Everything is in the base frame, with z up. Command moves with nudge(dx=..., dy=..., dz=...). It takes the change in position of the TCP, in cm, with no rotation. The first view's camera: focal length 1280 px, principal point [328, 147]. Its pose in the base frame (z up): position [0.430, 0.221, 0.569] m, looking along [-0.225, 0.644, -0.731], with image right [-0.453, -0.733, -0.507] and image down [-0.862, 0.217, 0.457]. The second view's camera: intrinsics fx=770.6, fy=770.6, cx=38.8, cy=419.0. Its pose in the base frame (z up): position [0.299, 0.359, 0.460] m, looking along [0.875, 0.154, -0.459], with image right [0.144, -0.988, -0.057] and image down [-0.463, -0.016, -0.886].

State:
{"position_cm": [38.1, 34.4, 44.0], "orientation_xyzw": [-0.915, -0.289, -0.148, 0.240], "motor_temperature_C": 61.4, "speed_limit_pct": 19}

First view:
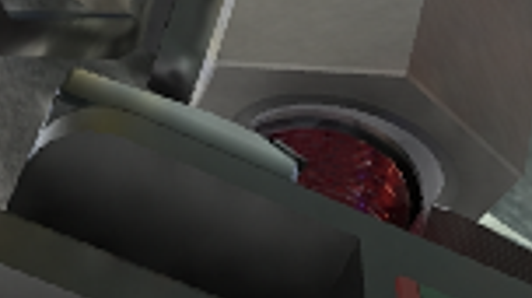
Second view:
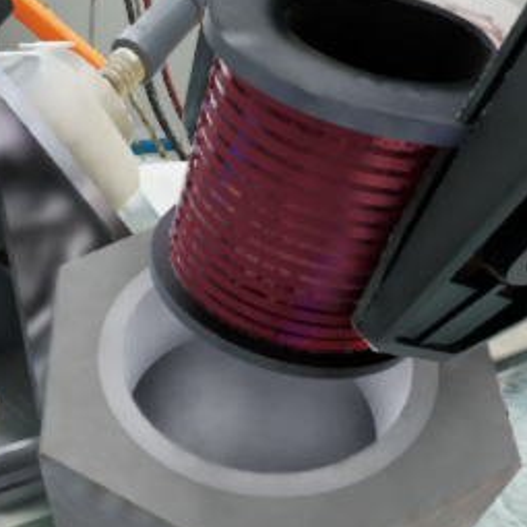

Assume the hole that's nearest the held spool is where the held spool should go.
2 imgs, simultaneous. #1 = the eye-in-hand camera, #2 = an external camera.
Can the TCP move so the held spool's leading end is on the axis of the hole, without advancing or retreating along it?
nudge(dx=-0.4, dy=0.2, dz=-0.2)
